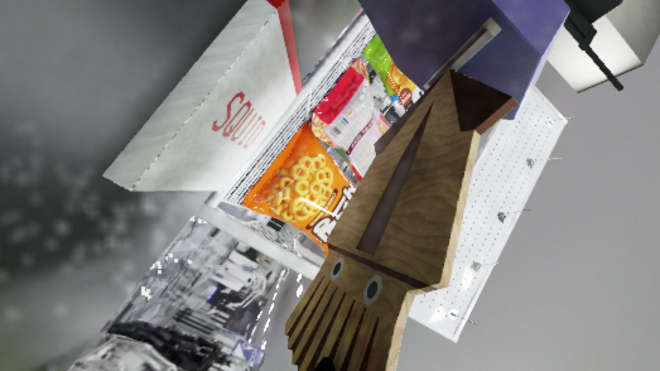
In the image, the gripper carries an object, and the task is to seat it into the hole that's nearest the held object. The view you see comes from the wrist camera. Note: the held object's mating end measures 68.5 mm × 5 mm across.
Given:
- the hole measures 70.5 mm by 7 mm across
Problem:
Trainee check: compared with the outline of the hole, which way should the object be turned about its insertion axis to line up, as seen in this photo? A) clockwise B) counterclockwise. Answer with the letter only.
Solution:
B
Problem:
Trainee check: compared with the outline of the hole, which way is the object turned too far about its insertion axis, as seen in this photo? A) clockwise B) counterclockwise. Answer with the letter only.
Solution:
A
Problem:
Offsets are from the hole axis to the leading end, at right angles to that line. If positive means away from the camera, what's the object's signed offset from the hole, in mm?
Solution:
+5 mm
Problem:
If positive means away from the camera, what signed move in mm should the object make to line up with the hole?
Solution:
-5 mm
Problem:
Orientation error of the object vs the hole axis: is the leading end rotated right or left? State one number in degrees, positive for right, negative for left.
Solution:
-8
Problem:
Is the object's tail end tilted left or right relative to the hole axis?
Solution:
Right
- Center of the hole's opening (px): (454, 63)
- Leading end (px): (451, 70)
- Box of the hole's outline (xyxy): [426, 25, 493, 90]
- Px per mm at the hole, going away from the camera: 1.1
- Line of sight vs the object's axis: 51°
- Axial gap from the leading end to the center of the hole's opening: 1 mm
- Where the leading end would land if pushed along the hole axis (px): (452, 69)
